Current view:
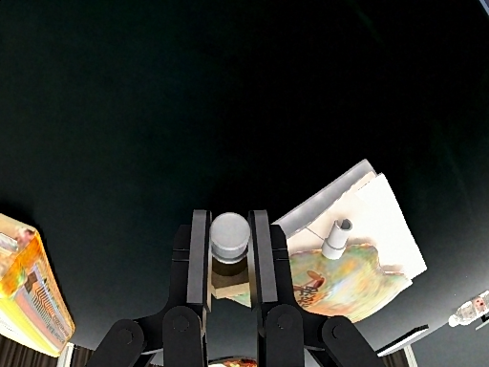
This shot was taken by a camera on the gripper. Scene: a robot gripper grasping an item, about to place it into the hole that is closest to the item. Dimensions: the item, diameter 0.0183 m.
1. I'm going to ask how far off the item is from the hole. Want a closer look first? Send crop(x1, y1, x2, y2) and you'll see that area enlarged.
crop(170, 180, 280, 290)
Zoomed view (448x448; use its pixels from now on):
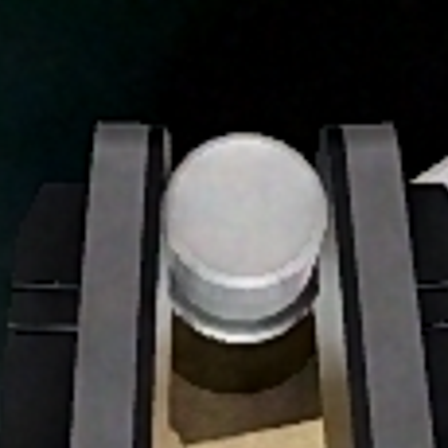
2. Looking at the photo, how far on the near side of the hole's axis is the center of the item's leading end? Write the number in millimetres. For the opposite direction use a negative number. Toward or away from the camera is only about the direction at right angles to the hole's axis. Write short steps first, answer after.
Leading end at [241, 260], hole at [235, 308]
Gap along the axis ≈ 14.2 mm
Pushed straight in, it lands at [238, 305]
Its miss has a component of 2.9 px to the far side
Scale that way ≈ 7.7 px/mm
Offset = 2.9 / 7.7 = 0.4 mm
Answer: -0.4
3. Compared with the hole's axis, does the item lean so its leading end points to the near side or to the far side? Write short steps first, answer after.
If it were straight, the item would be seen about 23° from end-on
It's seen about 15° from end-on
Its back end leans 23 - 15 = 8° to the near side, so its leading end points to the far side
Answer: far side
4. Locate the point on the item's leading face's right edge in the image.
[326, 265]
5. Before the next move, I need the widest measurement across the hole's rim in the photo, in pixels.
183 px
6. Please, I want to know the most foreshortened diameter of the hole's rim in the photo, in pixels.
168 px
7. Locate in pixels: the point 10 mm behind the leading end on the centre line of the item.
[243, 234]
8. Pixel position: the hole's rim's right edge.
[327, 313]
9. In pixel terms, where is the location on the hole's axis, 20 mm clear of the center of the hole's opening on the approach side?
[239, 242]
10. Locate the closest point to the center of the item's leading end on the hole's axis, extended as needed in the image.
[238, 263]
